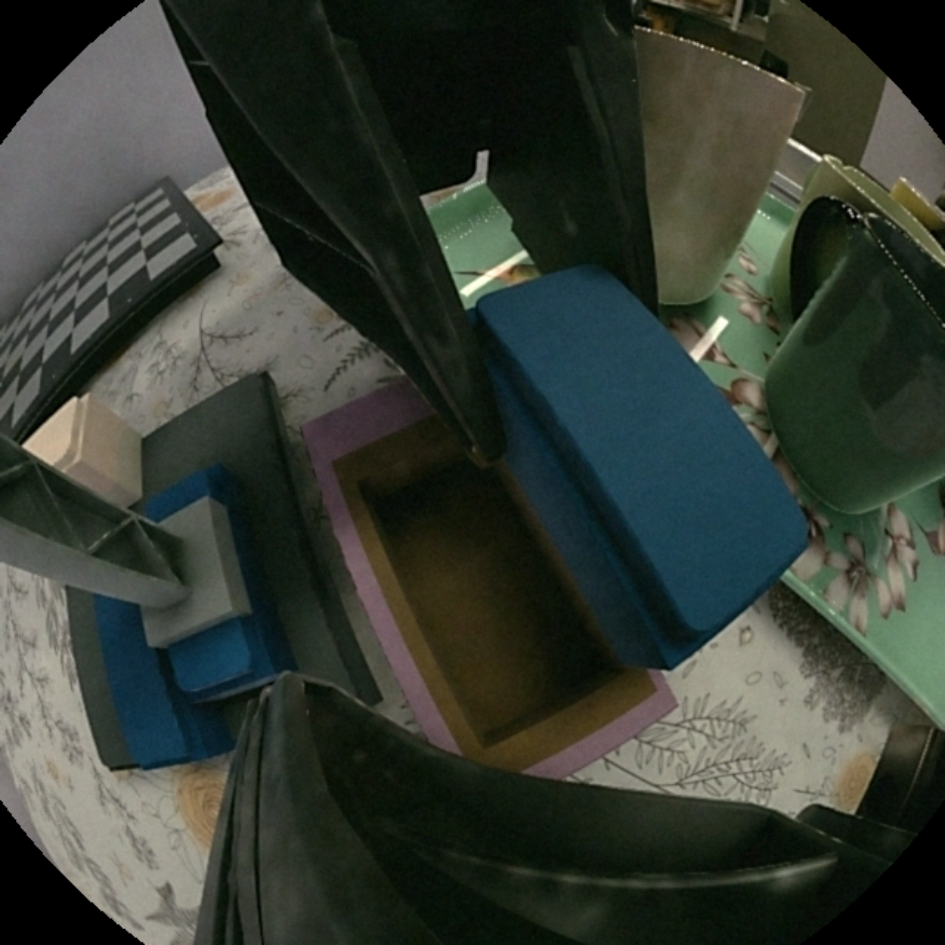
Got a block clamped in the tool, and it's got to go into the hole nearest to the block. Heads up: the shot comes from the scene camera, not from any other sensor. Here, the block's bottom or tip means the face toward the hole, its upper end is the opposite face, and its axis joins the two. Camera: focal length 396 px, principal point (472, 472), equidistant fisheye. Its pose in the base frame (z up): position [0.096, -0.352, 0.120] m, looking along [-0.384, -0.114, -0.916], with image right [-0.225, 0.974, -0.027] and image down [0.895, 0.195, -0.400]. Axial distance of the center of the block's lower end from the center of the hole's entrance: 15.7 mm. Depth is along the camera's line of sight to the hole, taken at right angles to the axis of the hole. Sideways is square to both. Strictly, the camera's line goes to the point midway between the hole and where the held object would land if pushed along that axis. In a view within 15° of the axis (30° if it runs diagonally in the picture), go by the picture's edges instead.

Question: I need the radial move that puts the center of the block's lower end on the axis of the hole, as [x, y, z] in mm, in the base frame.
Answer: [21.7, -18.8, 0.0]
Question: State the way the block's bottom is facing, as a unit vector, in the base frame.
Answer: [0.00, 0.01, -1.00]
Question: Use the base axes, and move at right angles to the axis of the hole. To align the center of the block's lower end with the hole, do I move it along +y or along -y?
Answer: -y
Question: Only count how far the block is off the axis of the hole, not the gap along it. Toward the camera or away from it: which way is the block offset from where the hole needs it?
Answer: Away
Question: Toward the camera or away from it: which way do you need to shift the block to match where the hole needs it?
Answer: Toward
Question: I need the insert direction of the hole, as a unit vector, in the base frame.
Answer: [0.00, 0.00, -1.00]
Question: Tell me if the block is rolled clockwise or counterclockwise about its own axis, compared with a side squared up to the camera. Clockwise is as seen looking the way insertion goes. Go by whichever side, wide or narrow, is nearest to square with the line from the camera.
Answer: Clockwise
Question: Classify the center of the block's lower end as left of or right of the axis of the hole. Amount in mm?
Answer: 12 mm right
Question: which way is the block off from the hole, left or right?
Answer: right
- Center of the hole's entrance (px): (484, 577)
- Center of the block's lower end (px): (604, 471)
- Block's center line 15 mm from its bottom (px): (629, 433)
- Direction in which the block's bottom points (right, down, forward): [0.03, 0.40, 0.92]
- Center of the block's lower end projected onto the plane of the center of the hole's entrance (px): (585, 499)
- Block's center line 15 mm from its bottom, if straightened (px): (629, 433)
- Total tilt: 0°
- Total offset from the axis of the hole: 29 mm
